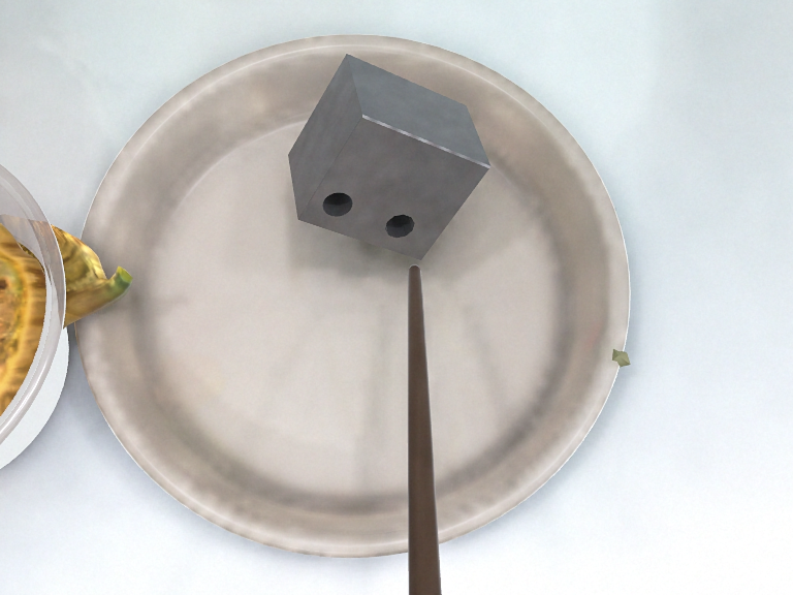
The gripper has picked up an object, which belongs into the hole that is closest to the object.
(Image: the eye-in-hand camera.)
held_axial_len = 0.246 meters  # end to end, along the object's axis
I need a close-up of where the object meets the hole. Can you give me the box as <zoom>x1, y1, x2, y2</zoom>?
<zoom>320, 160, 510, 350</zoom>
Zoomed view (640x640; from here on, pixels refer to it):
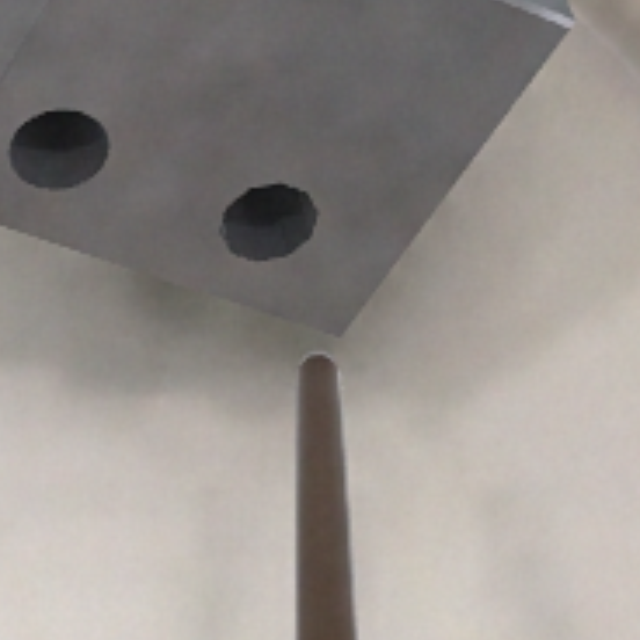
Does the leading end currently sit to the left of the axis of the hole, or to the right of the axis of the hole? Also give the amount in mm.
0.9 mm right
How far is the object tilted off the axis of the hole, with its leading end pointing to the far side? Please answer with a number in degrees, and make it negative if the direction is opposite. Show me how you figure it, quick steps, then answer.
Leading end at (317, 364)
30 mm back along its center line: (324, 558)
If it were straight, that would be at (383, 603)
The difference has a component of 50.8 px to the near side
At about 7.96 px/mm, that's 50.8 / 7.96 = 6.4 mm
Its back end leans asin(6.4 / 30) = 12° that way, so its leading end points to the far side
=> 12
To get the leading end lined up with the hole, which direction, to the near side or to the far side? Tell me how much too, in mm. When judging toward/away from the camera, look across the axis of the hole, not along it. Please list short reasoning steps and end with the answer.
Leading end at (317, 364), hole at (268, 222)
Gap along the axis ≈ 22.3 mm
Pushed straight in, it lands at (274, 208)
Its miss has a component of 12.1 px to the near side
Scale that way ≈ 7.82 px/mm
Offset = 12.1 / 7.82 = 1.5 mm
=> 1.5 mm to the far side
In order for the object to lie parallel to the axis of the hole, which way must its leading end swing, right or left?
Left
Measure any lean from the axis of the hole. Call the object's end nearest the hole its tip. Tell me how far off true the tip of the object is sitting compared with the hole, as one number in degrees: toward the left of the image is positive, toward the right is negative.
-7°
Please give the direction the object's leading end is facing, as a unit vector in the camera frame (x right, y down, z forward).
[0.00, -0.56, 0.83]
